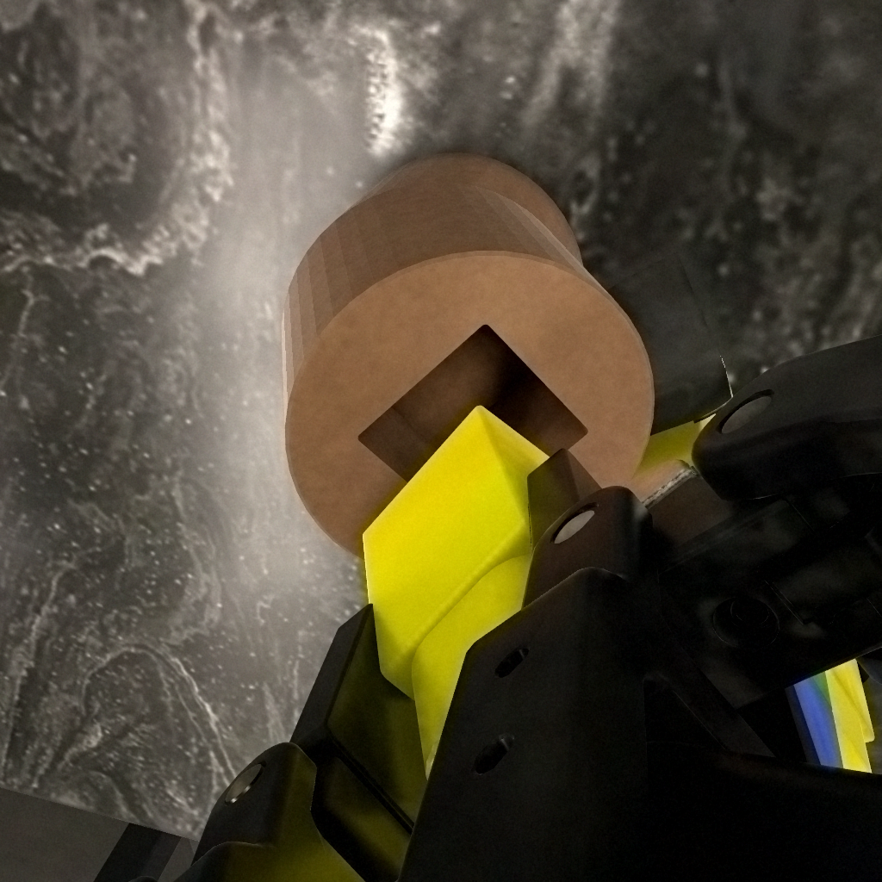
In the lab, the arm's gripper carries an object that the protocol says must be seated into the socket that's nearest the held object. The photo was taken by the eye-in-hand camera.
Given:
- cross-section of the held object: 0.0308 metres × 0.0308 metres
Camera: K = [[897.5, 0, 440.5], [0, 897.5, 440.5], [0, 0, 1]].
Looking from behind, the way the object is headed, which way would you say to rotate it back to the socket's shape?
Clockwise.
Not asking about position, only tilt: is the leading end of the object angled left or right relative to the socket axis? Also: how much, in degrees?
Right, 1 degree
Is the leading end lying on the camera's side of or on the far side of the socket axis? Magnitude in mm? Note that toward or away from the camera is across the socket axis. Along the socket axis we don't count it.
Far side, 4.7 mm
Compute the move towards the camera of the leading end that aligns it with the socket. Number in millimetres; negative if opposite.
4.7
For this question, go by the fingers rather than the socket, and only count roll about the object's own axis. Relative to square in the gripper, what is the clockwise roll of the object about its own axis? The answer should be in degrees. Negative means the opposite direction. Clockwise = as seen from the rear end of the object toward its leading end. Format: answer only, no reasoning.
-9
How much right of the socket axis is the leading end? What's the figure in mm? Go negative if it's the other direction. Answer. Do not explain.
-3.7
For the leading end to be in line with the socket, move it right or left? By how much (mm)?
Right, 3.7 mm
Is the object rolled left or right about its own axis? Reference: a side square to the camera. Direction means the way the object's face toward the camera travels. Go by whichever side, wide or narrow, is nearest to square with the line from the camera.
Left
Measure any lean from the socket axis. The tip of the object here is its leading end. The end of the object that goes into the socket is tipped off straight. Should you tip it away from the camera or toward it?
toward
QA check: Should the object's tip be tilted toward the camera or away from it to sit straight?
The tip should be tilted 5° toward the camera.
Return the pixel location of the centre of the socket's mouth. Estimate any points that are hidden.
x=475, y=434
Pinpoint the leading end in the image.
x=486, y=518
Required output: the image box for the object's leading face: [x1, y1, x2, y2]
[360, 402, 609, 620]
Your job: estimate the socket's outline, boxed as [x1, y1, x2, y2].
[355, 322, 590, 533]
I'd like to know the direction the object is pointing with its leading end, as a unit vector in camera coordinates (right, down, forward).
[-0.13, -0.42, 0.90]
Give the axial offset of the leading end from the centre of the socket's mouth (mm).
19.4 mm
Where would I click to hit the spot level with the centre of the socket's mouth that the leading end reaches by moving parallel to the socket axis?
x=465, y=461
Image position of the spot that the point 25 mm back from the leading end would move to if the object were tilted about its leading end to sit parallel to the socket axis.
x=521, y=612
